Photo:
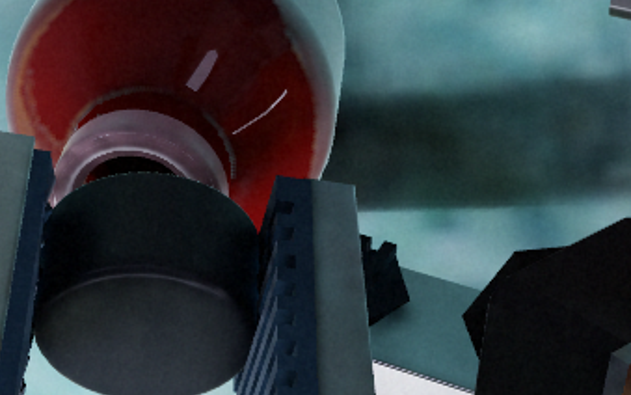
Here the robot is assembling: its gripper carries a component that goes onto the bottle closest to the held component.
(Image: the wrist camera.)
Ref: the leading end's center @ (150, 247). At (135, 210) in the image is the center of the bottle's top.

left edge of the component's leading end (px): (42, 227)
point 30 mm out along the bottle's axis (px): (85, 358)
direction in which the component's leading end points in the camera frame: [0.05, -0.75, 0.66]
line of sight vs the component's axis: 49°
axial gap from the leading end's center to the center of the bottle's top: 7.5 mm
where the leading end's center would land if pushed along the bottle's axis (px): (161, 213)
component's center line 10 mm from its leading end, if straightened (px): (135, 295)
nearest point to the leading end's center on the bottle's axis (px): (124, 243)
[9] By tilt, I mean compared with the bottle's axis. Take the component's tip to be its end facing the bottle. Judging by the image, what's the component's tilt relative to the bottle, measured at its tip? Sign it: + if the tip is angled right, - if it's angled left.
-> -10°
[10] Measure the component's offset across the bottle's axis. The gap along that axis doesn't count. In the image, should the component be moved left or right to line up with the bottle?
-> Left
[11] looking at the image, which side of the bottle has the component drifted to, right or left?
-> right
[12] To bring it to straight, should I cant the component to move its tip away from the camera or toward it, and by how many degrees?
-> Tip away from the camera, 14°
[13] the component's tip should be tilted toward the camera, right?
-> no
